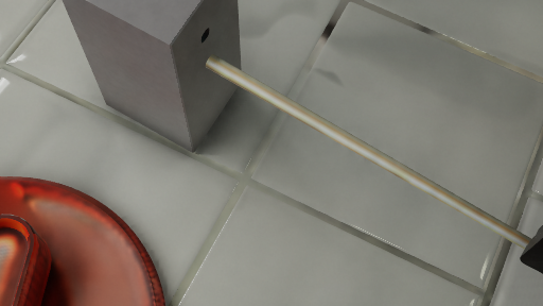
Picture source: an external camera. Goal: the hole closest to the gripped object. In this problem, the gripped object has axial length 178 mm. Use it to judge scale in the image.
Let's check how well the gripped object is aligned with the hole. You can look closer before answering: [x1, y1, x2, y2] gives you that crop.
[130, 0, 310, 180]
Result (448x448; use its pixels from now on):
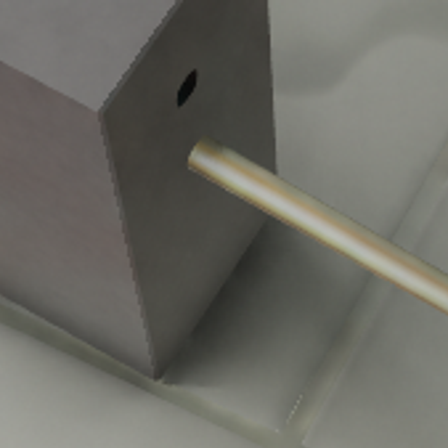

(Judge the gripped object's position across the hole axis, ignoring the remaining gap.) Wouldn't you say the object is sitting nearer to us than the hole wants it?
Yes

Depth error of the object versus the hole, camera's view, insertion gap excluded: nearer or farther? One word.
nearer
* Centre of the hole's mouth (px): (187, 88)
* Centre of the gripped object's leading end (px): (196, 151)
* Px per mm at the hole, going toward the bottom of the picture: 7.6
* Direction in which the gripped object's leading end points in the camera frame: [-0.86, -0.50, 0.11]
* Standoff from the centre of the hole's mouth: 7.7 mm
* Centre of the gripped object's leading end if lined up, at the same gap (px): (237, 114)
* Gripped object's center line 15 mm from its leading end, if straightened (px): (298, 204)
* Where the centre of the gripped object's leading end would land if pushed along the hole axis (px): (145, 123)
